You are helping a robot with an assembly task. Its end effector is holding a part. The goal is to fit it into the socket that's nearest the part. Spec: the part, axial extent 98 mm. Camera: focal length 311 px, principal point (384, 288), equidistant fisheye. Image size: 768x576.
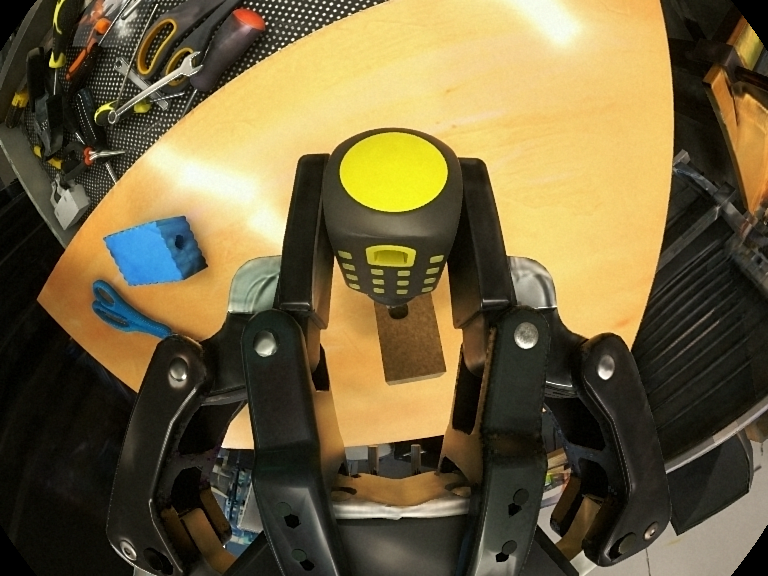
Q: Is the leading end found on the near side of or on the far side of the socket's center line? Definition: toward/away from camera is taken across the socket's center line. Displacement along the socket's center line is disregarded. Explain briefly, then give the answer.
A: Leading end at (391, 306), socket at (398, 309)
Gap along the axis ≈ 26.7 mm
Pushed straight in, it lands at (393, 320)
Its miss has a component of 10.4 px to the near side
Scale that way ≈ 1.7 px/mm
Offset = 10.4 / 1.7 = 6.1 mm
Answer: Near side
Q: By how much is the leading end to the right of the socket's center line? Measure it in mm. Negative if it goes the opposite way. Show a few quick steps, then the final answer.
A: Leading end at (391, 306), socket at (398, 309)
Gap along the axis ≈ 26.7 mm
Pushed straight in, it lands at (393, 320)
Its miss has a component of 6.2 px left
Scale that way ≈ 1.77 px/mm
Offset = 6.2 / 1.77 = 3.5 mm
Answer: -3.5
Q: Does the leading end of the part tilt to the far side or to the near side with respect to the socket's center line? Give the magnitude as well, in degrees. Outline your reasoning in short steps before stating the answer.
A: Leading end at (391, 306)
50 mm back along its center line: (392, 263)
If it were straight, that would be at (383, 259)
The difference has a component of 5.0 px to the near side
At about 2.72 px/mm, that's 5.0 / 2.72 = 1.8 mm
Its rear end leans asin(1.8 / 50) = 2° that way, so its leading end points to the far side
Answer: 2° to the far side
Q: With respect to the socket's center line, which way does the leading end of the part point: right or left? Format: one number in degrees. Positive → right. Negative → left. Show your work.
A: Leading end at (391, 306)
50 mm back along its center line: (392, 263)
If it were straight, that would be at (383, 259)
The difference has a component of 8.7 px right
At about 3.04 px/mm, that's 8.7 / 3.04 = 2.9 mm
Its rear end leans asin(2.9 / 50) = 3° that way, so its leading end points left
Answer: -3
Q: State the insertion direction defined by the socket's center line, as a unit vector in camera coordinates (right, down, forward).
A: [0.07, 0.36, 0.93]
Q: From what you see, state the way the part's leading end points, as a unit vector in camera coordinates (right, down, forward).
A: [0.01, 0.33, 0.94]
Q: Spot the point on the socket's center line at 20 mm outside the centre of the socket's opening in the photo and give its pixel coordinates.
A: (397, 297)
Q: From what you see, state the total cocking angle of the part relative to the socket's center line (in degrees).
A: 4
